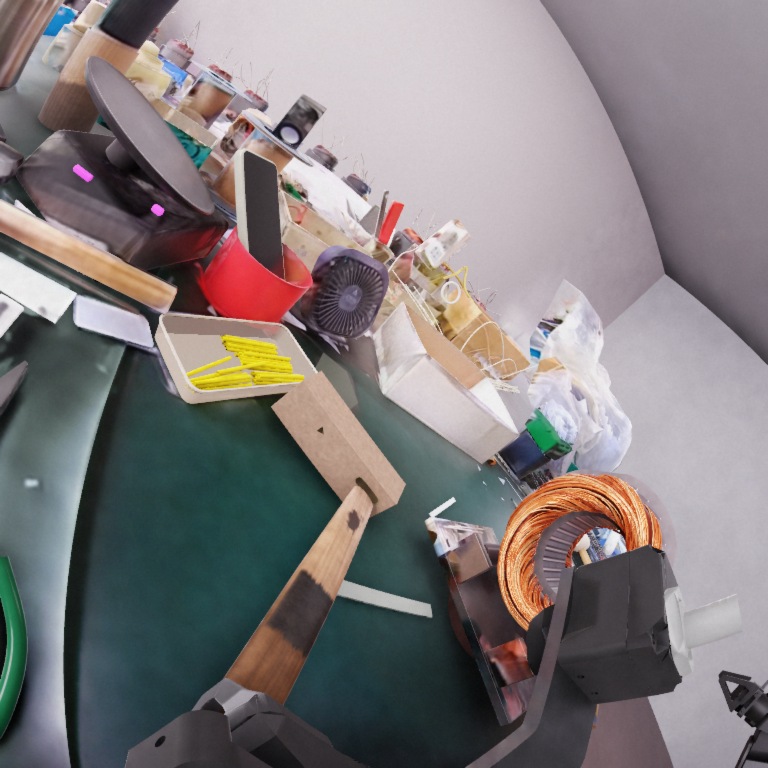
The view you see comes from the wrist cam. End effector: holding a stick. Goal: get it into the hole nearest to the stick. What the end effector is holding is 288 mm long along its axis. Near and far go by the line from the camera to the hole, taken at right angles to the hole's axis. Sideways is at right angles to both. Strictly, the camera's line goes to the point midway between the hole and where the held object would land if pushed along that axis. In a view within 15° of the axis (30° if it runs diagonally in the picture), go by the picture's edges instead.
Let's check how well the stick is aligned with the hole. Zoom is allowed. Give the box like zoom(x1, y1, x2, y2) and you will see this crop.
zoom(310, 440, 410, 540)
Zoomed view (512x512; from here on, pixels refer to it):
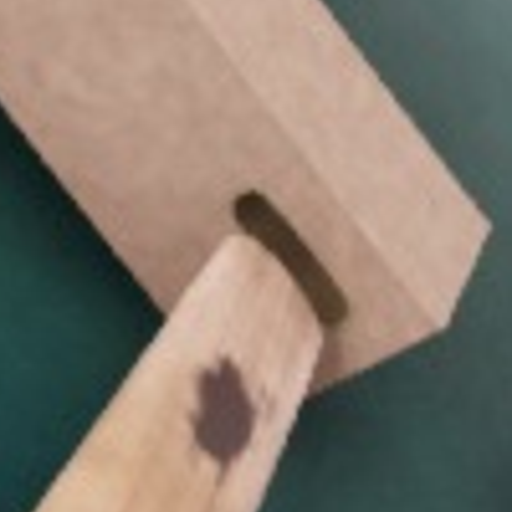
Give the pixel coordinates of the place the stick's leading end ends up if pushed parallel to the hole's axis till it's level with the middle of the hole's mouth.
[291, 262]
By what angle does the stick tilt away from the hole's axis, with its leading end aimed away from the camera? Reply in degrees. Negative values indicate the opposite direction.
3
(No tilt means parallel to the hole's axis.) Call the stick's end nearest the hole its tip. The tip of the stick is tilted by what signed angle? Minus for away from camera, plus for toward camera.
-3°
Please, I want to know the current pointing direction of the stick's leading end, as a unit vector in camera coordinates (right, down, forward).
[0.21, -0.22, 0.95]
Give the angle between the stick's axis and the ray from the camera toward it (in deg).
33 degrees
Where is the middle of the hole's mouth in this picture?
[291, 259]
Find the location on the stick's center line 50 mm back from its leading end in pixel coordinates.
[183, 459]
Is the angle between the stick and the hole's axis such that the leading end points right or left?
Left
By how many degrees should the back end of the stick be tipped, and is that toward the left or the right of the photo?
2°, toward the left.
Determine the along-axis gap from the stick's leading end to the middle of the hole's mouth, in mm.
3.6 mm
